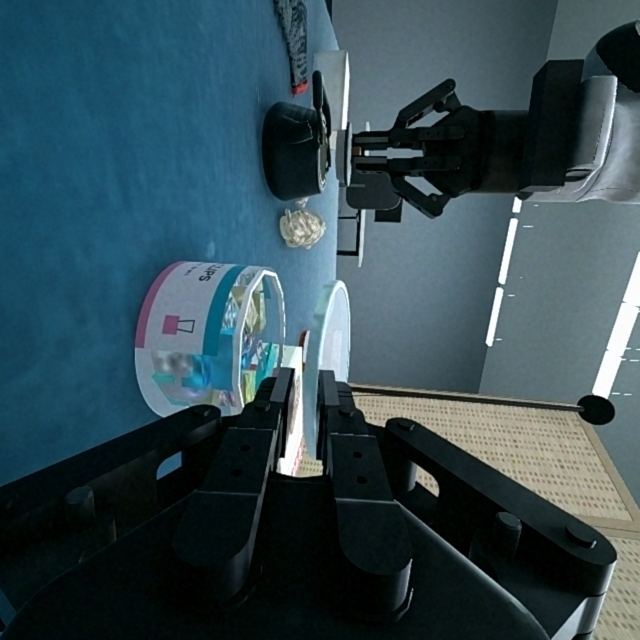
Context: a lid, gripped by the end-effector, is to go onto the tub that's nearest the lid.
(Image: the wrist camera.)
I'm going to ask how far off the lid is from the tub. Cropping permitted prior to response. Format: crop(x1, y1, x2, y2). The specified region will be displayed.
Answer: crop(70, 250, 460, 640)
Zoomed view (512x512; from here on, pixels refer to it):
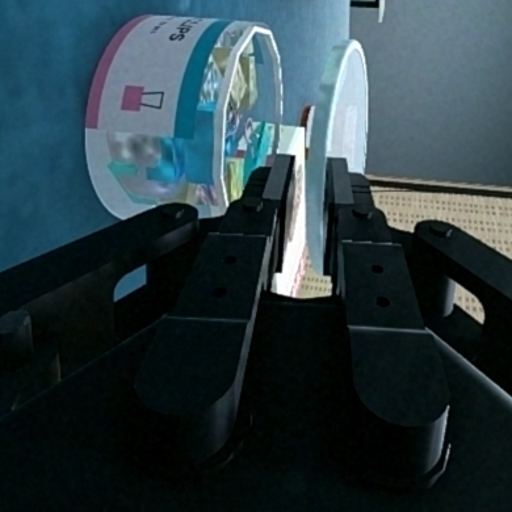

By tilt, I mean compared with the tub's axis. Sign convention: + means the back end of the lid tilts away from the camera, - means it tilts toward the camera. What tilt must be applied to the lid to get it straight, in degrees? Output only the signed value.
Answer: +5

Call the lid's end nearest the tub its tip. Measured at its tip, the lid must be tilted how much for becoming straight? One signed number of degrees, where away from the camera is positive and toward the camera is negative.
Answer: -5°

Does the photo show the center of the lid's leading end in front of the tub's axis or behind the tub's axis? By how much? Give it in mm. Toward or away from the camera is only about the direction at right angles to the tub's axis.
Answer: Hard to tell from this view: probably between 11.0 mm in front and 1.0 mm in front. I'd look again from closer, or from another side.
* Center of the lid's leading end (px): [337, 154]
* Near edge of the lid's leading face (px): [307, 154]
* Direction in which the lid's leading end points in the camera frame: [-0.97, -0.06, 0.22]
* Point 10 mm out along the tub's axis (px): [278, 131]
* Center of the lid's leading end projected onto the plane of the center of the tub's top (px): [253, 147]
